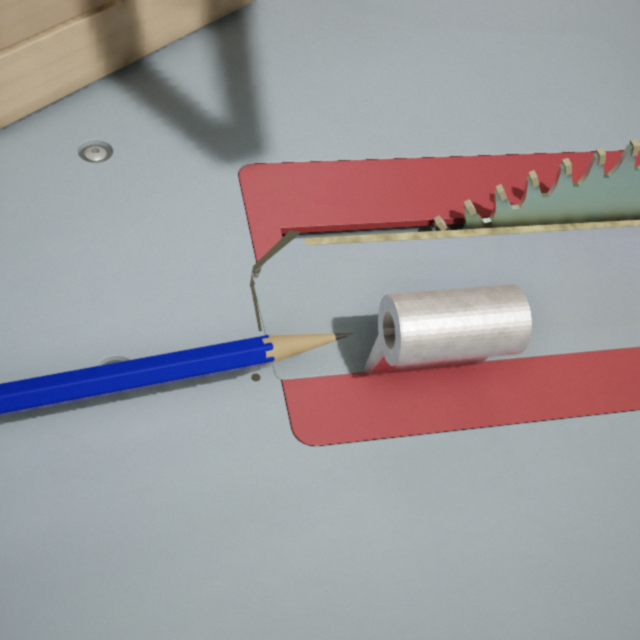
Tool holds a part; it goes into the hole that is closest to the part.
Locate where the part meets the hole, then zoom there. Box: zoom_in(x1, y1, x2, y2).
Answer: zoom_in(210, 250, 440, 480)
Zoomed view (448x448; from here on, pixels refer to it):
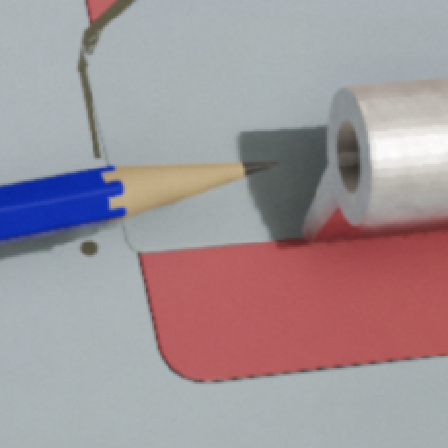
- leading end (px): (278, 163)
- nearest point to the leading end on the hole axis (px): (268, 164)
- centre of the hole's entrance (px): (348, 156)
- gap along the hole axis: 10 mm
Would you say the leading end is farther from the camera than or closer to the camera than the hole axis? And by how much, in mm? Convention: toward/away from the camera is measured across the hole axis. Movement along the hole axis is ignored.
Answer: 5 mm closer
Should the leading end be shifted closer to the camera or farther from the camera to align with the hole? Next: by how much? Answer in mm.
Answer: 5 mm farther
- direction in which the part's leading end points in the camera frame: [0.94, -0.17, 0.30]
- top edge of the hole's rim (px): (345, 119)
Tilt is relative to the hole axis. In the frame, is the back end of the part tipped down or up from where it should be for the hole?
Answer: down
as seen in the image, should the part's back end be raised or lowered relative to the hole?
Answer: it should be raised.
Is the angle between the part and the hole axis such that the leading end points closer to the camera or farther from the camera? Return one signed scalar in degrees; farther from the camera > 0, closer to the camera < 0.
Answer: 4
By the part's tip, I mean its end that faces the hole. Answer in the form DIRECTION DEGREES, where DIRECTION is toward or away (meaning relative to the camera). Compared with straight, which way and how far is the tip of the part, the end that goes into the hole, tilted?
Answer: away 4
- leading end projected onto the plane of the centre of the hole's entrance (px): (360, 155)
